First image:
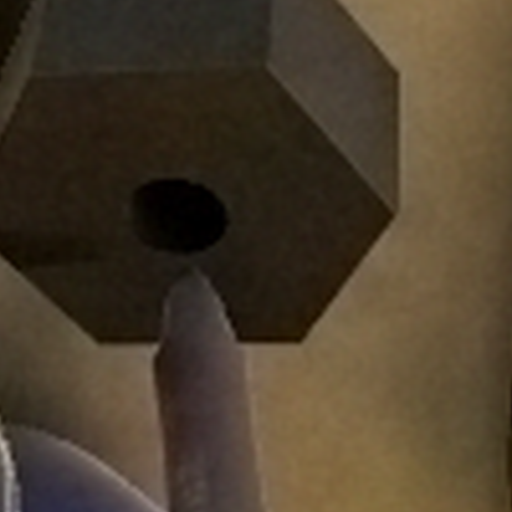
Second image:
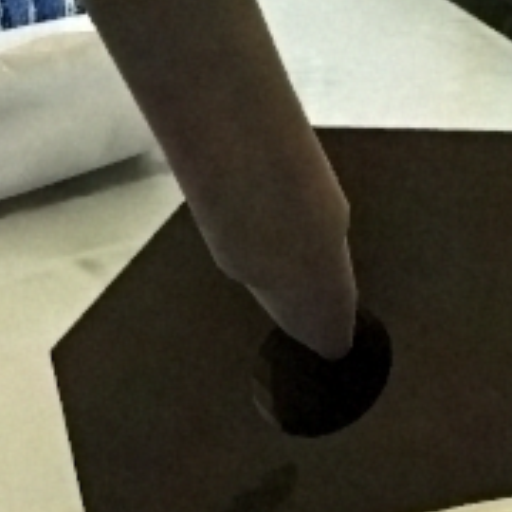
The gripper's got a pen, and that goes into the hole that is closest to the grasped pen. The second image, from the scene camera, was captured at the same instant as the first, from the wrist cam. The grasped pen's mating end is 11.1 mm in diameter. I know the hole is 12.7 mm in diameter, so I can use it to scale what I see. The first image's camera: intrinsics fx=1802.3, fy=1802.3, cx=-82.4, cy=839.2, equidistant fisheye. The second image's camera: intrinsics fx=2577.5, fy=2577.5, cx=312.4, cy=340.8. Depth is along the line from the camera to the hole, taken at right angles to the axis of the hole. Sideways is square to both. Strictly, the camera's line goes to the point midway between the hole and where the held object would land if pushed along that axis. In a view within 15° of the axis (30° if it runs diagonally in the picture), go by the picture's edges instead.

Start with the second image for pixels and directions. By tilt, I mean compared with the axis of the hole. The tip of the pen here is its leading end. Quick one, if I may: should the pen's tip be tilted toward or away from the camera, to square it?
Away

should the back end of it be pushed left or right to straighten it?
left

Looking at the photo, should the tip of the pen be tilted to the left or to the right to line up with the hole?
To the right.

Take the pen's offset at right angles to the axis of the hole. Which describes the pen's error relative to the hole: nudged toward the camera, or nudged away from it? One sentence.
It's nudged toward the camera.
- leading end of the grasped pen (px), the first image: (188, 272)
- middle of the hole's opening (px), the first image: (176, 217)
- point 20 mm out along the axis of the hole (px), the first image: (161, 333)
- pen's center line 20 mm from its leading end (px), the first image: (203, 388)
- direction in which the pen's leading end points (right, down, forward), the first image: [0.01, -0.87, 0.49]
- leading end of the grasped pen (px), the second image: (336, 346)
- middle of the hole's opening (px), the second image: (321, 367)
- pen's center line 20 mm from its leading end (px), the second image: (264, 195)
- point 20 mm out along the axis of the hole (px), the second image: (222, 256)
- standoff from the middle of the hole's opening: 5.9 mm
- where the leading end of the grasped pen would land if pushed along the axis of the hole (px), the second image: (363, 378)
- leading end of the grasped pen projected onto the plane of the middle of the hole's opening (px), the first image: (192, 239)

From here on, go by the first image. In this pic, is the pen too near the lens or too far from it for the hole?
Too far

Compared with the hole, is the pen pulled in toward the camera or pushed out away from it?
Pushed out
